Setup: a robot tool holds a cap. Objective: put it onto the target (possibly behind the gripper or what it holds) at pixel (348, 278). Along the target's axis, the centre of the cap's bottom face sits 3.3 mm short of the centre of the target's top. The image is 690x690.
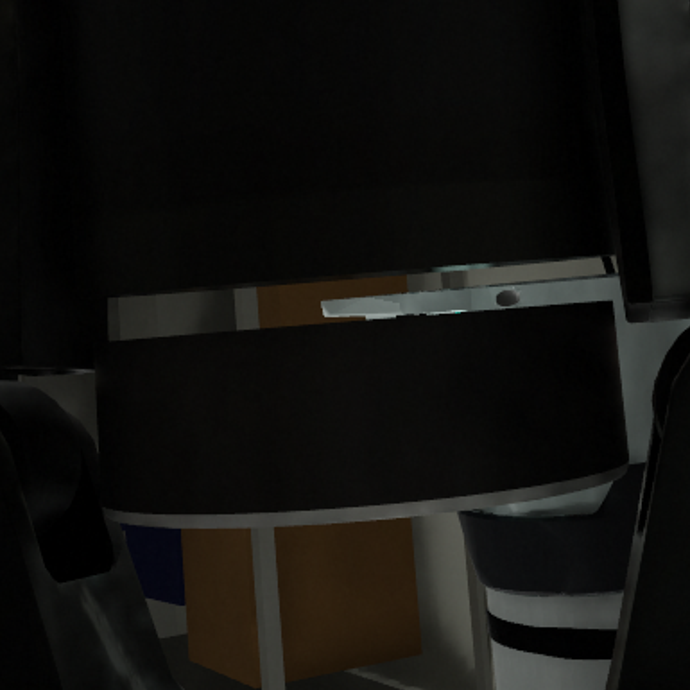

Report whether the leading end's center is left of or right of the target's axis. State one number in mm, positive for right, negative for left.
0
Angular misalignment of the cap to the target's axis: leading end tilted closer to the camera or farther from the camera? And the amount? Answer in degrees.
1 deg farther
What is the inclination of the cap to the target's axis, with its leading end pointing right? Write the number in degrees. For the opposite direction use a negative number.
0
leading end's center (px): (354, 321)
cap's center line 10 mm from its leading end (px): (364, 451)
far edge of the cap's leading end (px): (354, 321)
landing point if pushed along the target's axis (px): (350, 278)
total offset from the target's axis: 5 mm
